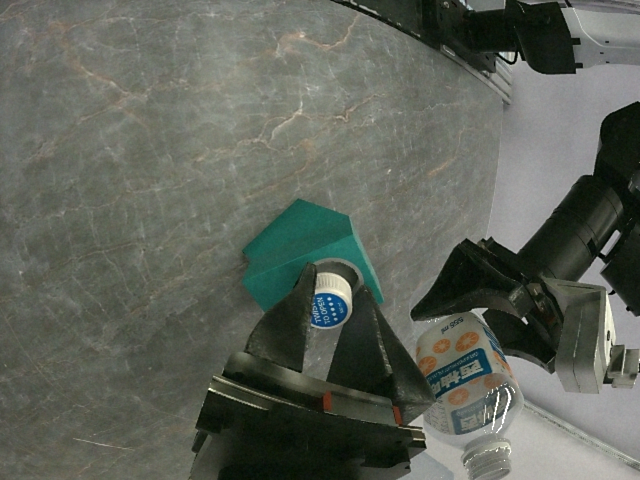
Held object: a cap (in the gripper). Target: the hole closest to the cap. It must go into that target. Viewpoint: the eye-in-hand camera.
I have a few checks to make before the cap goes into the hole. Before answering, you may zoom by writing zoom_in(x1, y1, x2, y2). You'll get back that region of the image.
zoom_in(260, 210, 400, 350)
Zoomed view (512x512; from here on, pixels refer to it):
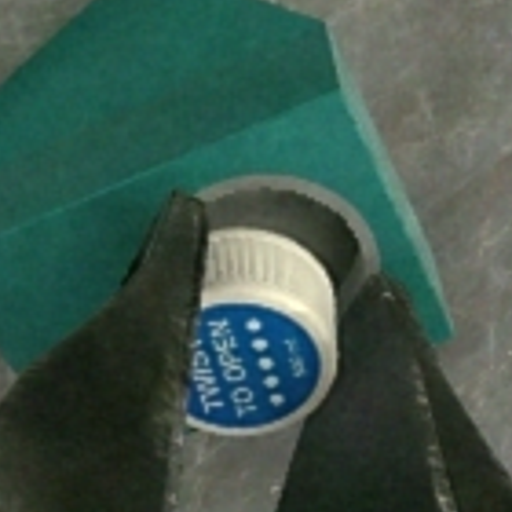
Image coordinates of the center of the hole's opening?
(264, 275)
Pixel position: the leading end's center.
(239, 307)
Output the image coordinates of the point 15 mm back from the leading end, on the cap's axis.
(238, 366)
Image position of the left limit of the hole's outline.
(162, 277)
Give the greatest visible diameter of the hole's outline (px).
202 px
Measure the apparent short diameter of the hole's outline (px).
163 px
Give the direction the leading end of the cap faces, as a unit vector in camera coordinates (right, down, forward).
[0.03, -0.43, 0.90]
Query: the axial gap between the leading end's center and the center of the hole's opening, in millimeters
5.7 mm
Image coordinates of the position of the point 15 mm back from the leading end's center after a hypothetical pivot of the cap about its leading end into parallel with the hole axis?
(239, 366)
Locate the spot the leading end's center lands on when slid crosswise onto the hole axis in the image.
(264, 295)
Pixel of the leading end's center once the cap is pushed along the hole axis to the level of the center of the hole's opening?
(239, 286)
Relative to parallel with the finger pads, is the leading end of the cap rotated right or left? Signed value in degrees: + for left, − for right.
0
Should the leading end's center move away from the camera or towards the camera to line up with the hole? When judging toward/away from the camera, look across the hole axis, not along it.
Towards
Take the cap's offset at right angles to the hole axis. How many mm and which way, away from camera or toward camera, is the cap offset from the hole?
2.2 mm away from the camera.
